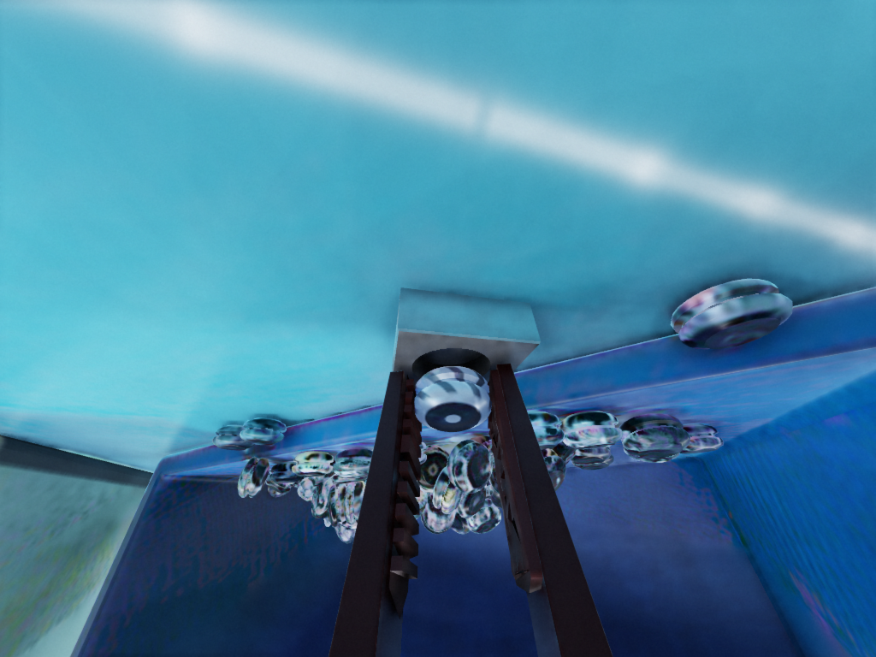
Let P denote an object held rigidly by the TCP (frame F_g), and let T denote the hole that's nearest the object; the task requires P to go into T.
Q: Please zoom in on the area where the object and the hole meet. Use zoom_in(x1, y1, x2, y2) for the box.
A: zoom_in(380, 310, 530, 460)
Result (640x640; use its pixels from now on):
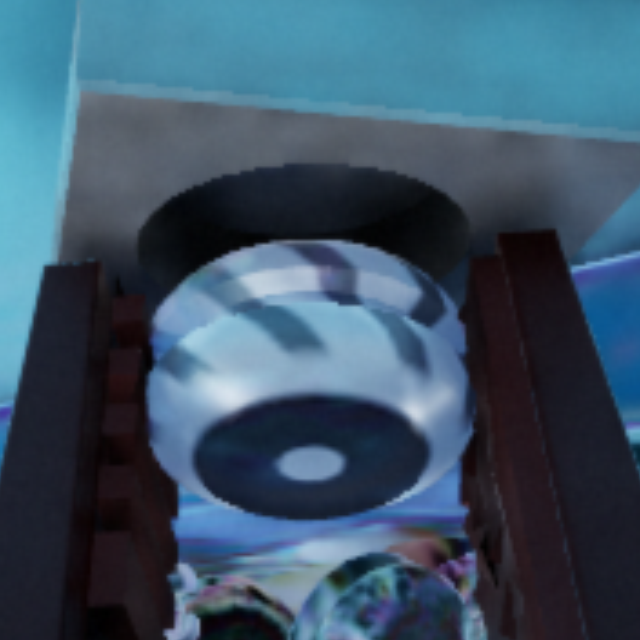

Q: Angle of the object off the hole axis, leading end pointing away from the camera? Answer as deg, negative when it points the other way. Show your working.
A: If it were straight, the object would be seen about 67° from end-on
It's seen about 54° from end-on
Its tail end leans 67 - 54 = 13° closer to the camera, so its leading end points farther from the camera
So: 13

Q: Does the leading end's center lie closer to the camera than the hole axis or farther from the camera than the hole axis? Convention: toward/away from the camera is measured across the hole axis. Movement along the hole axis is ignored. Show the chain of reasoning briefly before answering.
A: Leading end at [303, 313], hole at [303, 249]
Gap along the axis ≈ 2.3 mm
Pushed straight in, it lands at [301, 285]
Its miss has a component of 35.0 px farther from the camera
Scale that way ≈ 6.11 px/mm
Offset = 35.0 / 6.11 = 5.7 mm
So: Farther

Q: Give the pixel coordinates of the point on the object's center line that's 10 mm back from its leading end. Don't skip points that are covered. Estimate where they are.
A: [310, 437]

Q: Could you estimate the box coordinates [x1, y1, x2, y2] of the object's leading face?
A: [167, 224, 438, 389]

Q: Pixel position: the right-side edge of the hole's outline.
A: [471, 241]

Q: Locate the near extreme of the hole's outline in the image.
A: [299, 164]

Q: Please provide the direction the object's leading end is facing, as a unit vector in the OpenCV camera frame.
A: [-0.01, -0.67, 0.74]
